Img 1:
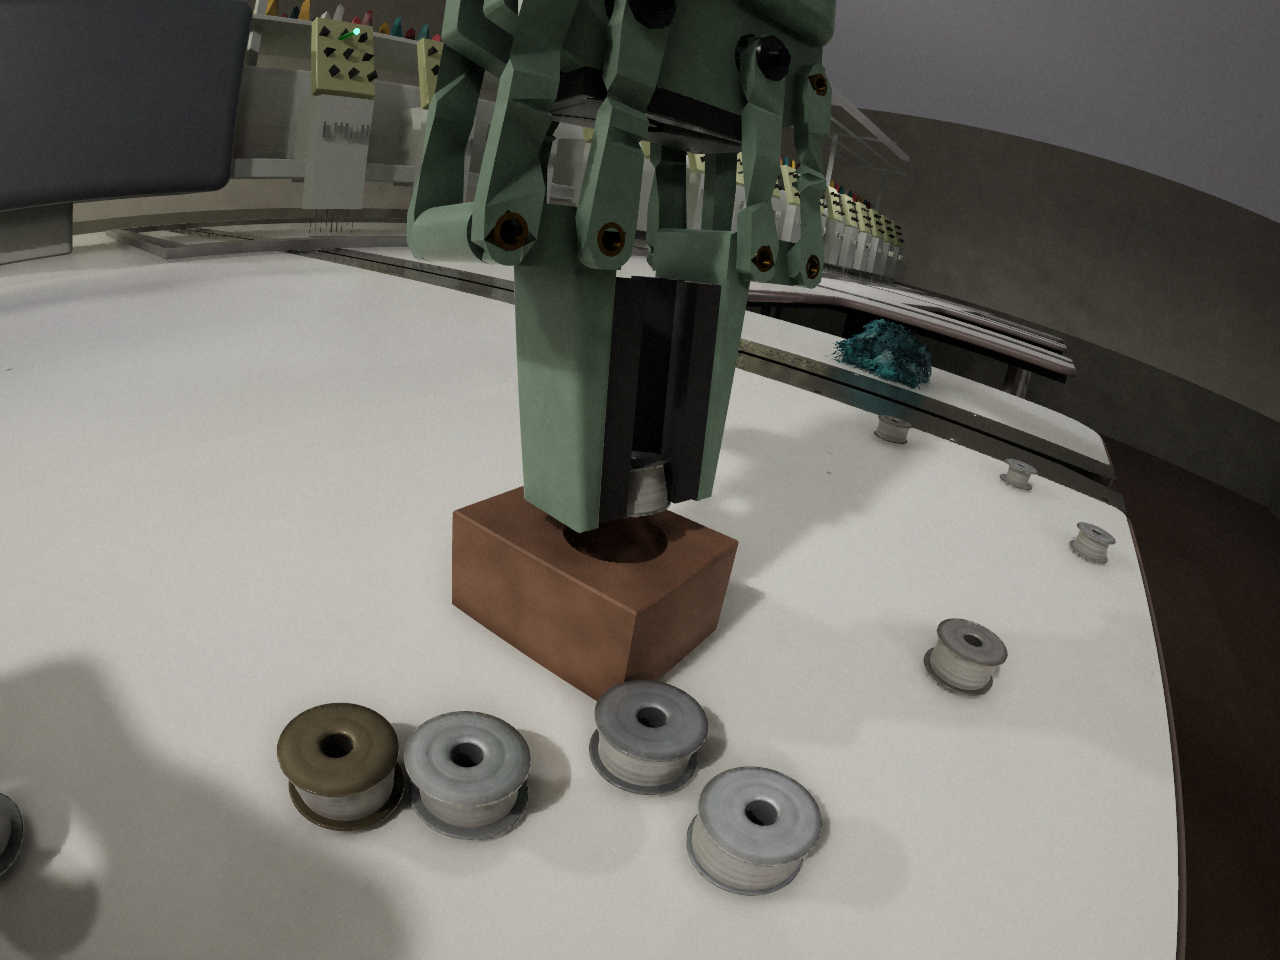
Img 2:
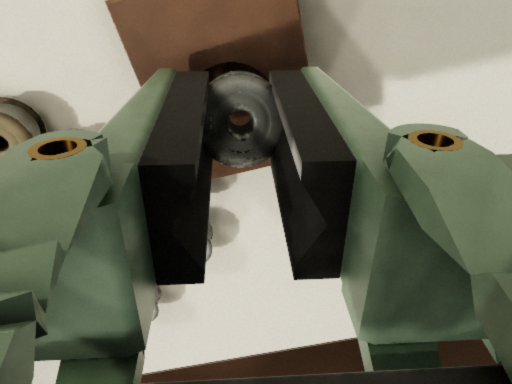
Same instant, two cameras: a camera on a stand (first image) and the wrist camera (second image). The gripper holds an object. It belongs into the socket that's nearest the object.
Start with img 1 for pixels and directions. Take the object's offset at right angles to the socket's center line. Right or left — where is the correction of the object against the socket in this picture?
Left
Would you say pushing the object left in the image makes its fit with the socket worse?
No
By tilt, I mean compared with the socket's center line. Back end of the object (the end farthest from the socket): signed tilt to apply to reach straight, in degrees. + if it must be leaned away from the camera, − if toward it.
-11°
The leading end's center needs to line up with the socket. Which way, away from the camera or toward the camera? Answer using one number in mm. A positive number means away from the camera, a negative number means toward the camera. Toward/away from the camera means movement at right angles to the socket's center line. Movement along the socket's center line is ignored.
-1.8
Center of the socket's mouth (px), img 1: (615, 535)
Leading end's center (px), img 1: (623, 508)
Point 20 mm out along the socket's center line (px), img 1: (627, 455)
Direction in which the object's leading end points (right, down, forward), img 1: [0.04, 0.98, 0.21]
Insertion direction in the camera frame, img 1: [-0.15, 0.91, 0.39]
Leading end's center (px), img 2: (239, 114)
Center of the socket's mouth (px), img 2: (232, 107)
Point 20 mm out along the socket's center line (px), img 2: (234, 142)
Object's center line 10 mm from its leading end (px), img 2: (240, 121)
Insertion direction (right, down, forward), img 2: [-0.07, -0.58, 0.81]
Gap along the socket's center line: 6.3 mm
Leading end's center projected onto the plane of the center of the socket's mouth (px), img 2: (238, 104)
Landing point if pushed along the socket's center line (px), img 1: (619, 532)
